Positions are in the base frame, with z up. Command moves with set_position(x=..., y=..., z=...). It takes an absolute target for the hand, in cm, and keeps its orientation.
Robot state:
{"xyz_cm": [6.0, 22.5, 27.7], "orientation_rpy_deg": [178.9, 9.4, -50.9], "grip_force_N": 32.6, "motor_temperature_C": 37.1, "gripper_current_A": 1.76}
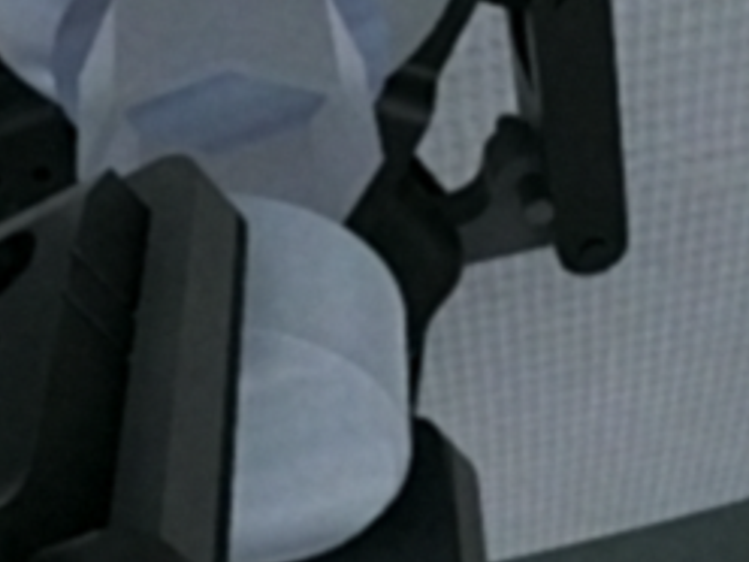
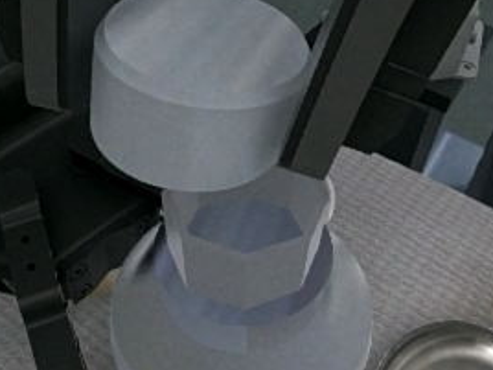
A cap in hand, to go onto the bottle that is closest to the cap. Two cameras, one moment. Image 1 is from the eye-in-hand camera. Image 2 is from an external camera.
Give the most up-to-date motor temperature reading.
37.1 C
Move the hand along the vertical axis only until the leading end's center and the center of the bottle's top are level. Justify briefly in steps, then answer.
Now at [6.0, 22.5, 27.7]
Move by [0.0, 0.0, -0.6]
x: 6.0 + 0.0 = 6.0
y: 22.5 + 0.0 = 22.5
z: 27.7 - 0.6 = 27.1
Answer: set_position(x=6.0, y=22.5, z=27.1)
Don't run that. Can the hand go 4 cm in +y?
set_position(x=6.0, y=26.5, z=27.7)
